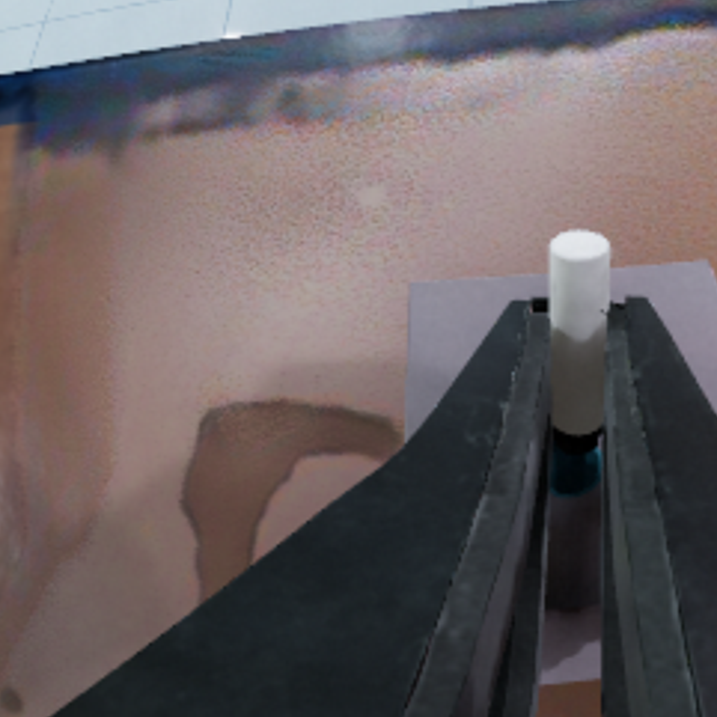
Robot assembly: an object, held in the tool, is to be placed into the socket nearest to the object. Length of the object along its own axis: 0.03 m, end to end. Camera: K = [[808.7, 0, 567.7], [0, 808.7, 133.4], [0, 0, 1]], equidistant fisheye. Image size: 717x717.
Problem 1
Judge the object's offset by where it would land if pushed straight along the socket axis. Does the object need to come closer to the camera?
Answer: No.

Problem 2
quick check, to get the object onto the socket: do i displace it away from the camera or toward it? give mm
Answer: away from the camera, 2 mm

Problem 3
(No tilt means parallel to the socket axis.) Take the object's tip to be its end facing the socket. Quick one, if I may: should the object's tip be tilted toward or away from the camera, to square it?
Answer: Away

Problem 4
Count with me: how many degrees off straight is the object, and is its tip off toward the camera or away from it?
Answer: 13 degrees, toward the camera.
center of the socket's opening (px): (571, 467)
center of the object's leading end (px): (575, 449)
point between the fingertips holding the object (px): (578, 337)
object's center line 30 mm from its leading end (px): (578, 244)
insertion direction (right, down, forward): [-0.01, 0.83, 0.55]
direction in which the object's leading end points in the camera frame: [0.00, 0.94, 0.35]
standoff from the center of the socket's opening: 7 mm
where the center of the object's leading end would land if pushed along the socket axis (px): (574, 478)
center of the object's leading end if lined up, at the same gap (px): (572, 438)
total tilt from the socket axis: 13°
